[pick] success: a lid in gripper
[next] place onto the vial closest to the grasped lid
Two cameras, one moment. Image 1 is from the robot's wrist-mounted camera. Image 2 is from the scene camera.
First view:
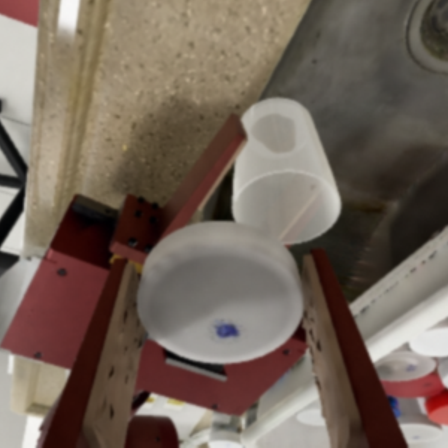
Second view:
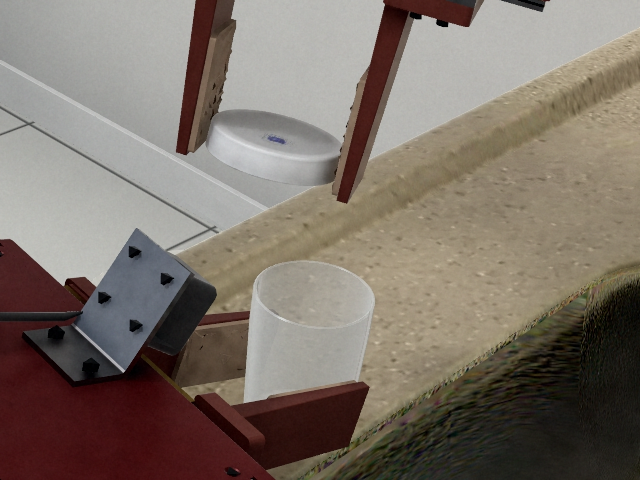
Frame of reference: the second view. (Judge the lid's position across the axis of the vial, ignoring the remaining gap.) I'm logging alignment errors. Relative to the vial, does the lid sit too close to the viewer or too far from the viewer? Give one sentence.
It sits too far from the viewer.
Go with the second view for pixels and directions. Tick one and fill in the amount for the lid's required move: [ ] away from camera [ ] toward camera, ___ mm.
Toward camera, 16 mm
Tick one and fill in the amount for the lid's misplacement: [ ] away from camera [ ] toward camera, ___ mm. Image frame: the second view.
Away from camera, 16 mm
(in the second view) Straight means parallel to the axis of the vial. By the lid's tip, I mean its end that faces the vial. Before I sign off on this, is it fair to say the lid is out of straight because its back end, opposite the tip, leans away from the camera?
Yes
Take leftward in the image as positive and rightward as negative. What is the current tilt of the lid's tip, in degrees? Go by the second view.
6.6°
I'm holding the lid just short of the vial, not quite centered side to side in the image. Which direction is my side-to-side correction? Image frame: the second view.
Rightward.
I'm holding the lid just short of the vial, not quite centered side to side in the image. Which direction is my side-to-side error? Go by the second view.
Leftward.
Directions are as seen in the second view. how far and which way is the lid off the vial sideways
19 mm left
